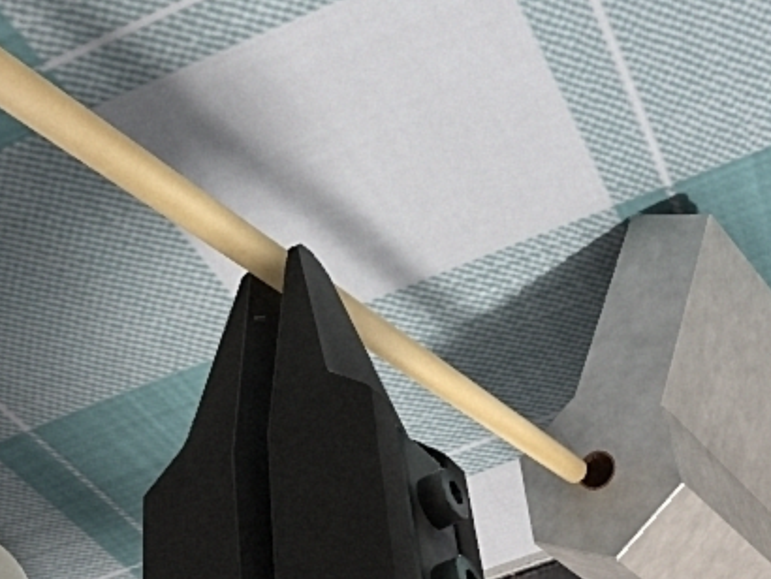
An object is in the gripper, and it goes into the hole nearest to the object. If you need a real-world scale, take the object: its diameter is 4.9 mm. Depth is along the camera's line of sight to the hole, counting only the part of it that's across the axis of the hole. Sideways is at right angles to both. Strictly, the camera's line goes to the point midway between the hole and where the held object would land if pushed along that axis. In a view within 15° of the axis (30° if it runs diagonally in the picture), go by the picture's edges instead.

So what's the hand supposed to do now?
Tilt the object's back end 2.3° up in the image and 10.8° away from the camera, pivoting on its leading end. Shift the object 3 mm up in the image and 3 mm toward the camera. Then guide it straight in.
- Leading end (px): (575, 470)
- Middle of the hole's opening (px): (596, 470)
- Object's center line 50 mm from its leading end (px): (454, 387)
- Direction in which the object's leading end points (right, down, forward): [0.50, 0.44, 0.75]
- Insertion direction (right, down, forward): [0.58, 0.54, 0.61]
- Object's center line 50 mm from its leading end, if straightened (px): (427, 347)
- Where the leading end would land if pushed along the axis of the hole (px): (576, 471)
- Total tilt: 11.1°
